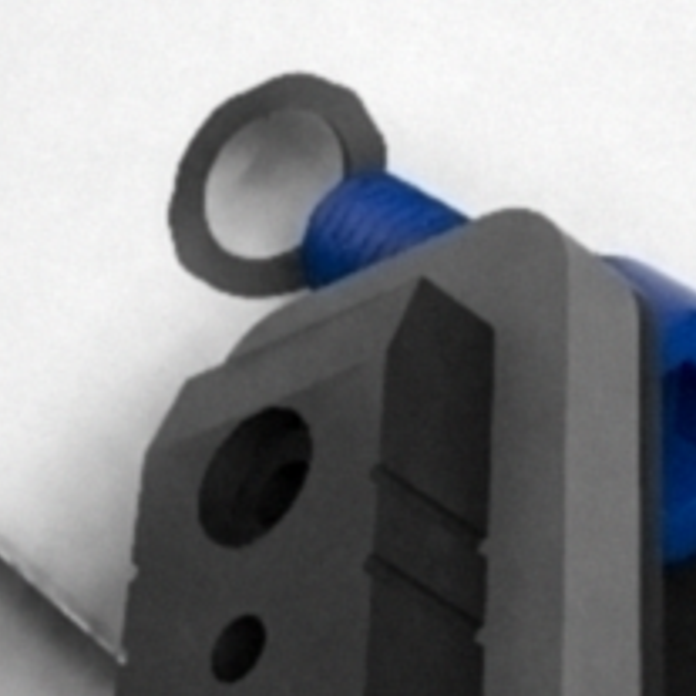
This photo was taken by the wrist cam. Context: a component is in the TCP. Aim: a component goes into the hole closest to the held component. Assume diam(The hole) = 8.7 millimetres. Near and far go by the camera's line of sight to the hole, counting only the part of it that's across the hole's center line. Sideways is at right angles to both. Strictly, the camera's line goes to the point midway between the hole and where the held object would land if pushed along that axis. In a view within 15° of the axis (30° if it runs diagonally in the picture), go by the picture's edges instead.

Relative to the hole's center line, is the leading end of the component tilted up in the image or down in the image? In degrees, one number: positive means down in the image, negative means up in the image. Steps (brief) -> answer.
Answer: Leading end at (363,243)
20 mm back along its center line: (575,375)
If it were straight, that would be at (564,394)
The difference has a component of 22.0 px up in the image
At about 20.77 px/mm, that's 22.0 / 20.77 = 1.1 mm
Its rear end leans asin(1.1 / 20) = 3° that way, so its leading end points down in the image
Answer: 3
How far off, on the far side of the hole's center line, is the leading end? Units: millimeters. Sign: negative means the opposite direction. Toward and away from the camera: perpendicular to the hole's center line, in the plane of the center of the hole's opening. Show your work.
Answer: Leading end at (363,243), hole at (278,187)
Gap along the axis ≈ 1.1 mm
Pushed straight in, it lands at (353,235)
Its miss has a component of 88.9 px away from the camera
Scale that way ≈ 15.08 px/mm
Offset = 88.9 / 15.08 = 5.9 mm
Answer: 5.9
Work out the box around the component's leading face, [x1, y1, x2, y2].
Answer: [298, 170, 427, 314]
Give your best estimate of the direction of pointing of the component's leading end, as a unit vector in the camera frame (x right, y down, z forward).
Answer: [-0.47, -0.24, 0.85]
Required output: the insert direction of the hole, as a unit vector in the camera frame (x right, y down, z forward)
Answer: [-0.45, -0.29, 0.85]
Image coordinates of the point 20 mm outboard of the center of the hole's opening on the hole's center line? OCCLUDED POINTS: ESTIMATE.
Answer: (472,334)
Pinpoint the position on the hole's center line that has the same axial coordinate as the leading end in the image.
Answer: (288,194)
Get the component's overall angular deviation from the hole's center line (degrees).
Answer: 3°
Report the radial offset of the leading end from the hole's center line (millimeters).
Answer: 5.9 mm
